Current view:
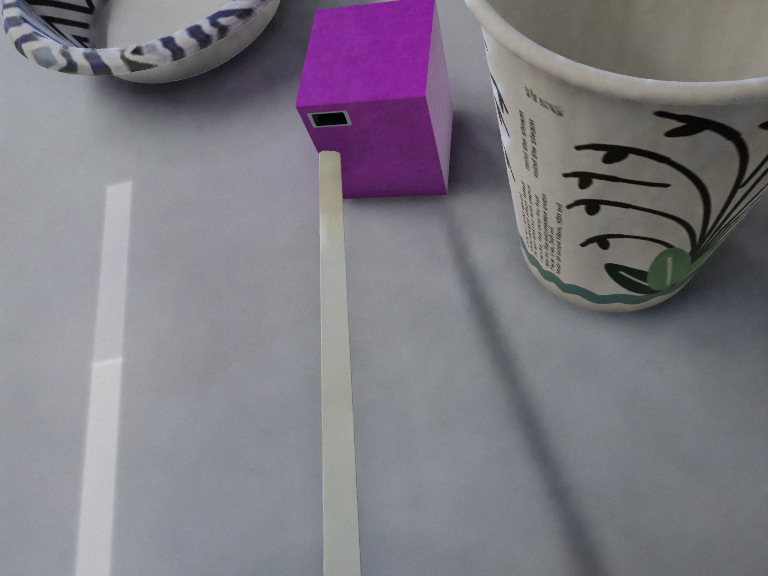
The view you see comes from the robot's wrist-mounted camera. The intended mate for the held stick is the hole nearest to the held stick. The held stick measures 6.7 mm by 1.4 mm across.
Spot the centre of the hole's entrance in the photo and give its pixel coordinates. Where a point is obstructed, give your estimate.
(329, 119)

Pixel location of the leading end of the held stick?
(329, 152)

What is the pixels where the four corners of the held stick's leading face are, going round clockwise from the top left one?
(319, 150), (340, 150), (339, 154), (319, 153)

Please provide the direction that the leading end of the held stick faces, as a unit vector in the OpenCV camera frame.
[-0.08, -0.75, 0.66]

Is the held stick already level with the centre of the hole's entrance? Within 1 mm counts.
no

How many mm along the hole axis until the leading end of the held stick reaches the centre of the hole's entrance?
12.3 mm

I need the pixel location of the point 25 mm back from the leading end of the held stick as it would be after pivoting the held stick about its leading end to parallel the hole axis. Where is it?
(317, 219)

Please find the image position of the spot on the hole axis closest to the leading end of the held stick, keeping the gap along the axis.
(324, 149)

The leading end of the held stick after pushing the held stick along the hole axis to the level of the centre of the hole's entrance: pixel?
(335, 121)

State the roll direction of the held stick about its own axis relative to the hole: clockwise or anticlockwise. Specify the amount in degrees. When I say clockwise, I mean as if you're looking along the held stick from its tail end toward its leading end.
17° clockwise

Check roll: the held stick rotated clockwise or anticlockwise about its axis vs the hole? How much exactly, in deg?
17° clockwise

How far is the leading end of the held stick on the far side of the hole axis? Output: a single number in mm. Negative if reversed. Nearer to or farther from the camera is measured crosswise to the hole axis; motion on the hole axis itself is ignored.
0.7

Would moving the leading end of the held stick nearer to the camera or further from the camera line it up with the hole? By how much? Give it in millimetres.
0.7 mm nearer

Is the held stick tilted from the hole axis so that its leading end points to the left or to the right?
left

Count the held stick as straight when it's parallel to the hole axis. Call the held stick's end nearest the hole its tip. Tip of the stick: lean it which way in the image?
Right

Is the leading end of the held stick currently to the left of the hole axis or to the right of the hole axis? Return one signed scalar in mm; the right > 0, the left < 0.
1.9

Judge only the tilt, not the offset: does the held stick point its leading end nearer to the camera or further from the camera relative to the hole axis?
further

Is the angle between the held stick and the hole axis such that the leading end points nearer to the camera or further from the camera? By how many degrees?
18° further

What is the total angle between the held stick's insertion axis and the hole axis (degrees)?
19
